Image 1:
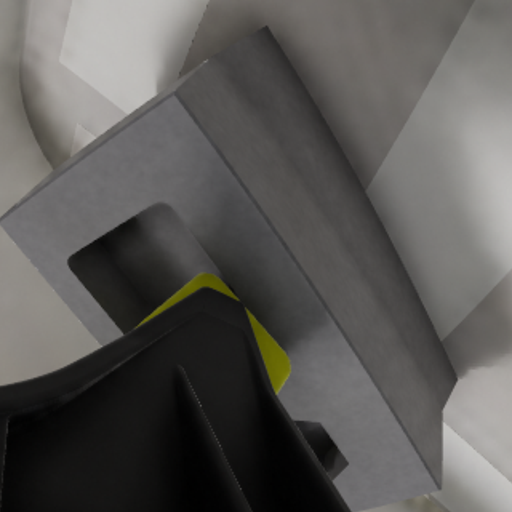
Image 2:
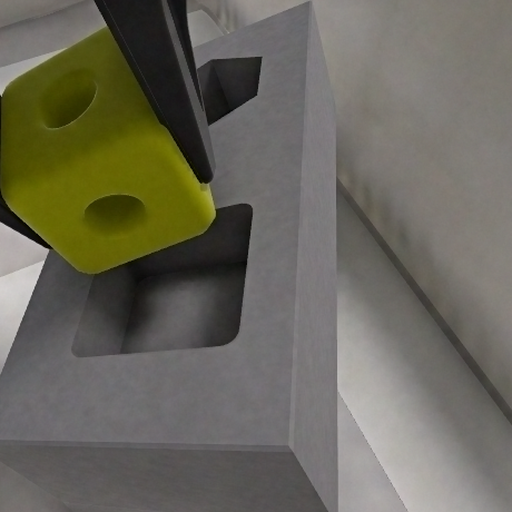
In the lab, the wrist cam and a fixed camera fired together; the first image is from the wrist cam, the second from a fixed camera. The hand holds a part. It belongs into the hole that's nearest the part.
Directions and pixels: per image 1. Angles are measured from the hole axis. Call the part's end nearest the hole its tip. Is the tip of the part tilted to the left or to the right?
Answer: The tip is tilted to the right.
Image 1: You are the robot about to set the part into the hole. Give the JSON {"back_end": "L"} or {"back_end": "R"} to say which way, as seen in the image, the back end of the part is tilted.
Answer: {"back_end": "L"}
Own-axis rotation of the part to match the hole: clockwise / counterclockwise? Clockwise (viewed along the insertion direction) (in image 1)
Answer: Clockwise
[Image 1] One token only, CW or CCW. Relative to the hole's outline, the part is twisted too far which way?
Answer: CCW
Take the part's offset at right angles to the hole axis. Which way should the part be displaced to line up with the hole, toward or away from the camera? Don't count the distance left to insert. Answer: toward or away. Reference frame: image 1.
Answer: toward
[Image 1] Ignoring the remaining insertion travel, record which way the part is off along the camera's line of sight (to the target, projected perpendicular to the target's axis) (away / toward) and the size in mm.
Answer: Away, 5 mm
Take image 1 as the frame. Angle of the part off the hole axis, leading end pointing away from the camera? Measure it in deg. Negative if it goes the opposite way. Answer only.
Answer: 3.9
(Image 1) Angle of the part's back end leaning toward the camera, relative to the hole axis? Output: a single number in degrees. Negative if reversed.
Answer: 3.9
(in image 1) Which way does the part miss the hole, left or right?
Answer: right
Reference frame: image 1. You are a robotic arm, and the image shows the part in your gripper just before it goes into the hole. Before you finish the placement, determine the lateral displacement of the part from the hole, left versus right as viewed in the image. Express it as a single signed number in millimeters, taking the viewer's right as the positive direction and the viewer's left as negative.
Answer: +21 mm
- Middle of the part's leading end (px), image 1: (214, 347)
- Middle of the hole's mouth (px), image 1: (153, 285)
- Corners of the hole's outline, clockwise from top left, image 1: (62, 260), (164, 197), (250, 313), (144, 359)
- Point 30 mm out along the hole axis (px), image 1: (110, 356)
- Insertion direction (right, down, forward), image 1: [0.33, -0.56, 0.76]
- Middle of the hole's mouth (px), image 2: (161, 279)
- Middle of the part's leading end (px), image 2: (141, 201)
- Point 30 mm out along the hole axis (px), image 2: (90, 170)
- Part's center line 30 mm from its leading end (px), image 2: (74, 110)
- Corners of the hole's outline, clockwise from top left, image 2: (107, 233), (254, 200), (237, 344), (67, 358)
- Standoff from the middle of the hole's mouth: 5 mm
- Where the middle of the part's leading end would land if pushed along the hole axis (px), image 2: (150, 217)
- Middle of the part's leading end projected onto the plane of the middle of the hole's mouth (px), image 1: (219, 335)
